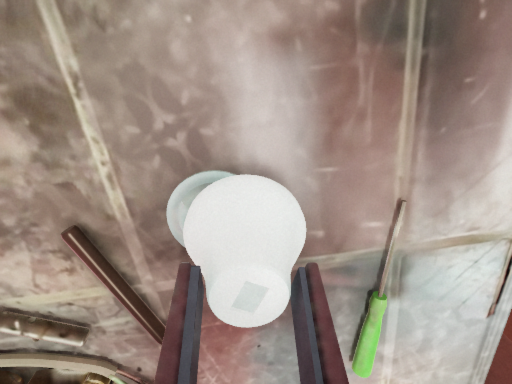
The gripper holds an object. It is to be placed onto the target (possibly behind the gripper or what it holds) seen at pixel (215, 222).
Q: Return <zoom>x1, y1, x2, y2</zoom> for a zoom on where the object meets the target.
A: <zoom>150, 140, 380, 370</zoom>
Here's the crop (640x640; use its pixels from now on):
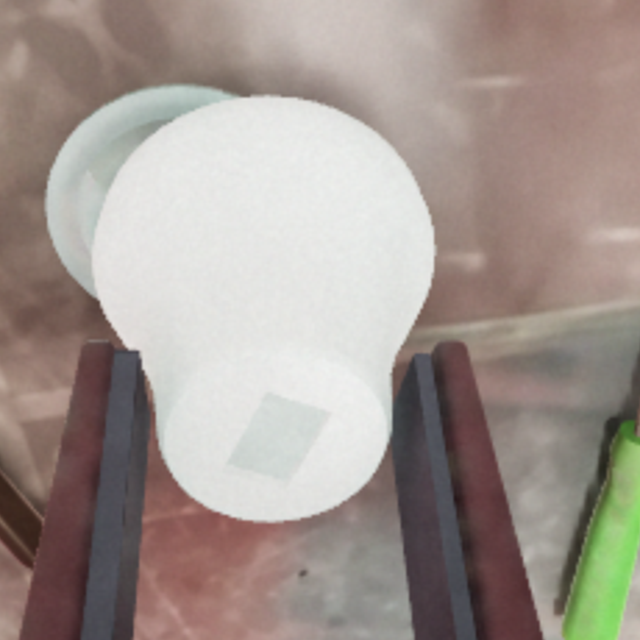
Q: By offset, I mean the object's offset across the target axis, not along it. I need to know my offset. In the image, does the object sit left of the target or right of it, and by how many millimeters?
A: Right of it, 14.8 mm
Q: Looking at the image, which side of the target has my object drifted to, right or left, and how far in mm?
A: Right, 14.8 mm
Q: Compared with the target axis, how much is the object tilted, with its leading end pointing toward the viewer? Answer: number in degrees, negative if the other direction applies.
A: 1
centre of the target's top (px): (182, 229)
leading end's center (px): (264, 243)
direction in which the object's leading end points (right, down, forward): [-0.07, -0.42, 0.91]
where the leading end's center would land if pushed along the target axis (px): (264, 235)
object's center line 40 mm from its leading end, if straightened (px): (271, 396)
